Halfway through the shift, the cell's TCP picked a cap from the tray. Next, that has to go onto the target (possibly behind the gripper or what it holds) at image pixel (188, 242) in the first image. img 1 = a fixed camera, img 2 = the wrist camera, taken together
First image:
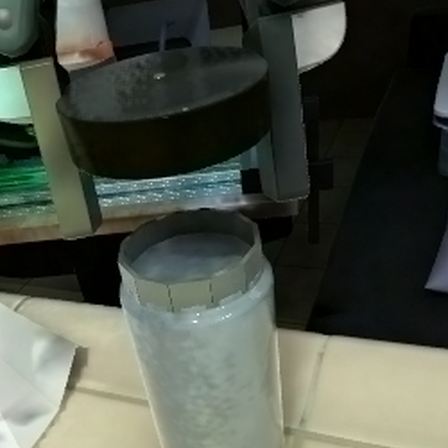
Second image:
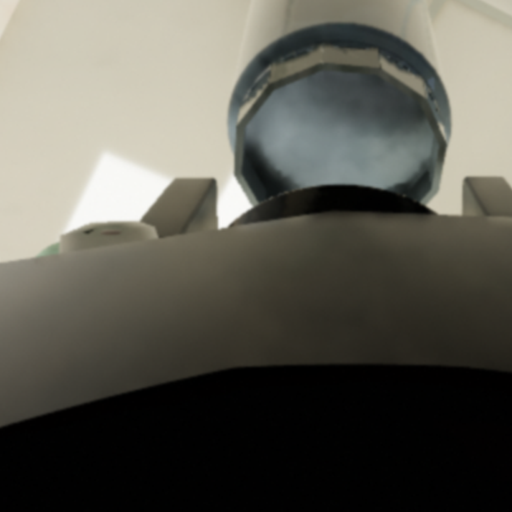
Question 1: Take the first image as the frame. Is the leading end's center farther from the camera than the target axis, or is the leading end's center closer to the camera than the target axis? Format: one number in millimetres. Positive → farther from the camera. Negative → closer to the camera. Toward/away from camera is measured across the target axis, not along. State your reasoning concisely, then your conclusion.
The first image: leading end at (170, 134), target at (188, 242)
The second image: leading end at (340, 304), target at (340, 159)
Let g be the gap along the axis, d the offset away from the first image's camera, and s the offset to the right in the first image
s ≈ 0.0 mm
In the first image it looks 23.7 mm out along the axis: 0.87 g + 0.5 d = 23.7
In the second image it looks 22.0 mm out along the axis: 0.51 g - 0.86 d + 0.02 s = 22.0
Solving: g = 31.3 mm, d = -7.0 mm
=> -7.0

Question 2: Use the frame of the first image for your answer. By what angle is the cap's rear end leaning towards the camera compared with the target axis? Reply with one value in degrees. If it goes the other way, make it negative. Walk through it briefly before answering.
Leading end at (170, 134)
10 mm back along its center line: (161, 88)
If it were straight, that would be at (162, 87)
The difference has a component of 0.2 px closer to the camera
At about 1.33 px/mm, that's 0.2 / 1.33 = 0.2 mm
Its rear end leans asin(0.2 / 10) = 1° that way, so its leading end points farther from the camera
=> 1
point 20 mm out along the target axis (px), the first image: (176, 171)
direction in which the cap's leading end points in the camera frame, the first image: [0.17, 0.77, 0.62]
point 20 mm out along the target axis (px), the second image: (341, 223)
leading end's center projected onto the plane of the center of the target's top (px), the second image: (339, 193)
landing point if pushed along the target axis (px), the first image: (190, 256)
